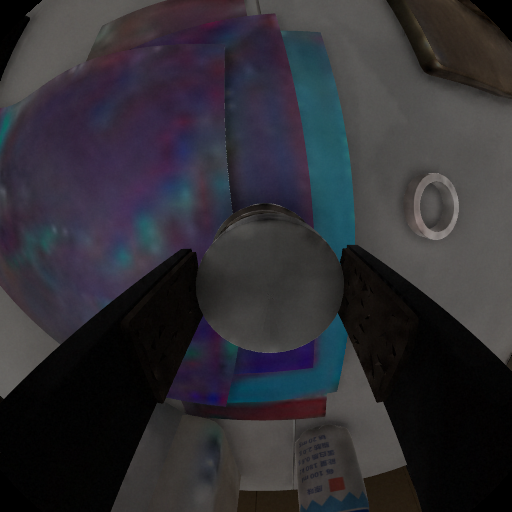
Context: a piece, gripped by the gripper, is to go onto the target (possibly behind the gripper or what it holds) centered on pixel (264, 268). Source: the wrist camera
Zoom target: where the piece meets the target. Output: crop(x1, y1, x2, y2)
crop(180, 150, 390, 360)
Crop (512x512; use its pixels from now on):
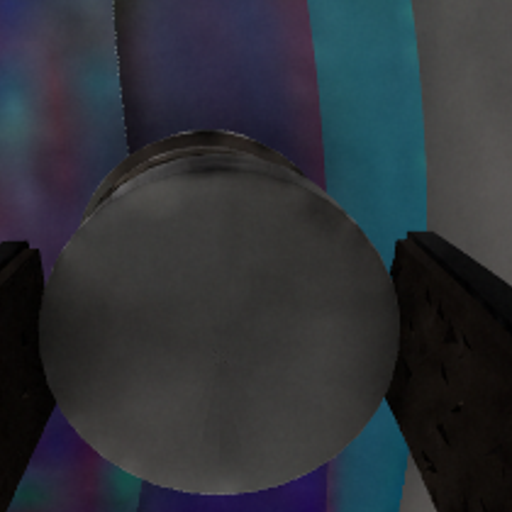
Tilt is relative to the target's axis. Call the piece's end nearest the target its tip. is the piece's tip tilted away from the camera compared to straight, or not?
no
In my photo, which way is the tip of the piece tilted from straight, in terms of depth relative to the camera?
Toward the camera
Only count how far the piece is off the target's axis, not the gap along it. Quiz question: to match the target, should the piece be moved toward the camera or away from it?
Toward it
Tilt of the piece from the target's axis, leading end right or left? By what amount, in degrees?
0°
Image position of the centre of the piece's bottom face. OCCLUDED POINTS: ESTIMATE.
(219, 311)
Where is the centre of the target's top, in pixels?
(205, 289)
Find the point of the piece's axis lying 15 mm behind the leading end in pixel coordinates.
(219, 357)
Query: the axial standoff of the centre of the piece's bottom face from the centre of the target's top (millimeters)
4.9 mm
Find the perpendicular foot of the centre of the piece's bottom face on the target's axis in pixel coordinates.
(204, 298)
